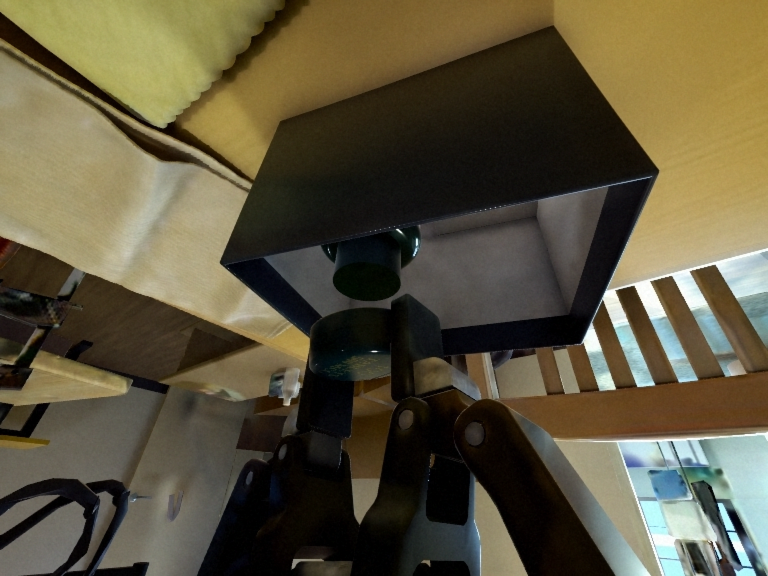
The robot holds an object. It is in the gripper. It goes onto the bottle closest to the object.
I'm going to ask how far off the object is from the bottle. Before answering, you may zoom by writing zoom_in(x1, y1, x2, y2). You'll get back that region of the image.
zoom_in(290, 230, 490, 430)
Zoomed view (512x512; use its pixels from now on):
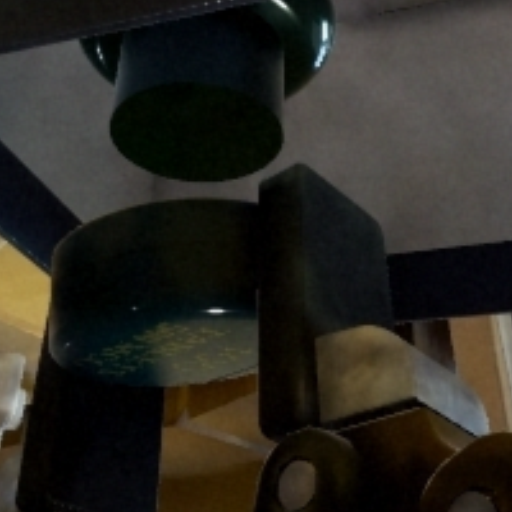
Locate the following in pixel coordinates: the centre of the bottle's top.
(196, 136)
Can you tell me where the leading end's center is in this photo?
(182, 253)
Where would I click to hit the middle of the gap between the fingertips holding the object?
(207, 248)
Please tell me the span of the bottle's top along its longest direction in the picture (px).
175 px
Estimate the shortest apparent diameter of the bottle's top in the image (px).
99 px
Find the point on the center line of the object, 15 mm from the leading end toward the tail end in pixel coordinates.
(190, 349)
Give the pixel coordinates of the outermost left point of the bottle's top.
(108, 129)
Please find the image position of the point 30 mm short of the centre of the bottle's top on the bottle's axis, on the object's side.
(183, 295)
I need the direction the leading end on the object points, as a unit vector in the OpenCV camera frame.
[-0.11, -0.86, 0.49]
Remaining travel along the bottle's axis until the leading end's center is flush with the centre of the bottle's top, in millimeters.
25.4 mm
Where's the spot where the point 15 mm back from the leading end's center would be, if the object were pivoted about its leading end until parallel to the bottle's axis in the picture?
(174, 347)
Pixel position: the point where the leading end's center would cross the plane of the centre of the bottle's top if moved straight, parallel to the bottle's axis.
(194, 119)
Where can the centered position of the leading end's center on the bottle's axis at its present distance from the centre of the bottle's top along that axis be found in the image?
(185, 268)
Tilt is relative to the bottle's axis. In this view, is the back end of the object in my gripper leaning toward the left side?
No
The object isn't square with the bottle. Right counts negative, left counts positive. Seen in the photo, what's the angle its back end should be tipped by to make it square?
9°
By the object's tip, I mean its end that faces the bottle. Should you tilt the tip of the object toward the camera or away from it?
away
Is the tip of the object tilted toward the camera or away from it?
toward
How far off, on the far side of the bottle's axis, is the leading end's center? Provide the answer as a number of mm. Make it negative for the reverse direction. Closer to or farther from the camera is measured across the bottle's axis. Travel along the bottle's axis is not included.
-5.3
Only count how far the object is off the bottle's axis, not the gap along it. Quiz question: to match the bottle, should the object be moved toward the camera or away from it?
Away from it
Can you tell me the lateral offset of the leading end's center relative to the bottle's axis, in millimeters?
5.3 mm
